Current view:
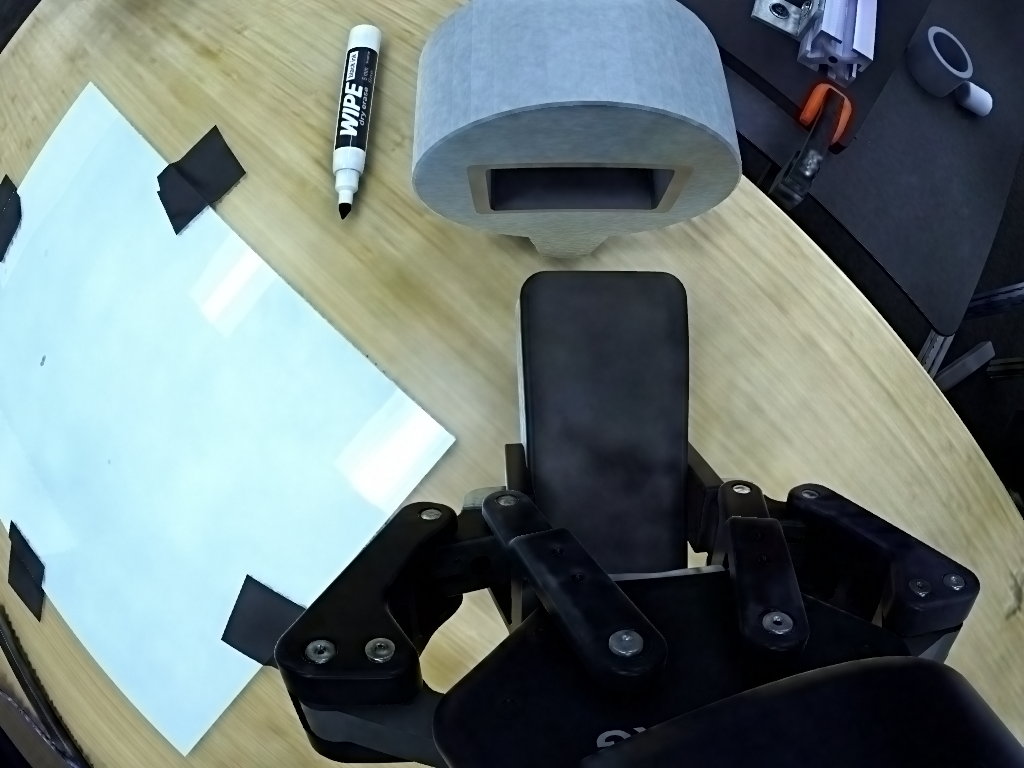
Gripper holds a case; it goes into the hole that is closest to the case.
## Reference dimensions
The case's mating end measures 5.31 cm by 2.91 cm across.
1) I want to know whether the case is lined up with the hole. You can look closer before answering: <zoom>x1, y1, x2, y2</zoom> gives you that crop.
<zoom>270, 10, 900, 640</zoom>
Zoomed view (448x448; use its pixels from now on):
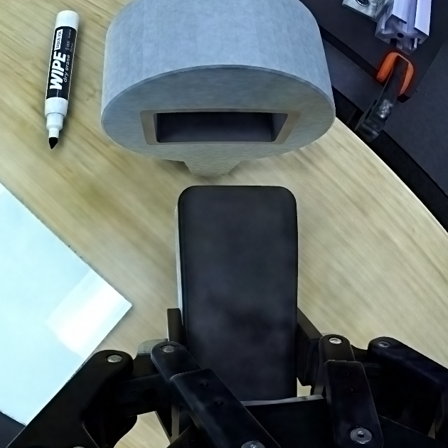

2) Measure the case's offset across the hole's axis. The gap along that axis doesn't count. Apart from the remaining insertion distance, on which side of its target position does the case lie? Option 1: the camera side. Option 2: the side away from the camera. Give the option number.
2

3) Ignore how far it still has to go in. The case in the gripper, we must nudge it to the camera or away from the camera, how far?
To the camera, 9.5 mm.

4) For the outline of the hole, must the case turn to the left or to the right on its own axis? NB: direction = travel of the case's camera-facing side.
left

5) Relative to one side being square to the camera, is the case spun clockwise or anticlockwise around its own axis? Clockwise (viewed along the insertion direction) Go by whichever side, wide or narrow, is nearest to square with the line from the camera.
clockwise

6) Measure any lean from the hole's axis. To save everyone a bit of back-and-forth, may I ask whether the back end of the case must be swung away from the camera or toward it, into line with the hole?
Away

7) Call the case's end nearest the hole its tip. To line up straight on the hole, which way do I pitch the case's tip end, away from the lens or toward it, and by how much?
Toward the lens, 2°

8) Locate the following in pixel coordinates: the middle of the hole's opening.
[218, 128]

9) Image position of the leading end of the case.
[232, 191]

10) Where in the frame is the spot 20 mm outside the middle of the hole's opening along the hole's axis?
[221, 169]

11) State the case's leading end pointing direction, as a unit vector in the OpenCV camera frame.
[-0.01, -1.00, 0.07]

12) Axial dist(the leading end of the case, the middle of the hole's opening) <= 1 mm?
no

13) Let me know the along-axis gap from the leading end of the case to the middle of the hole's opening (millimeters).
27.5

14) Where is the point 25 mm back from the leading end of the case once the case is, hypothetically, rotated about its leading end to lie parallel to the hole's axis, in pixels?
[234, 245]

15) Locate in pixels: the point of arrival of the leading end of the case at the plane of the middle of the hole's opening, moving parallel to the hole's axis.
[229, 135]

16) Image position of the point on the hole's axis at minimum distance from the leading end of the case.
[221, 186]
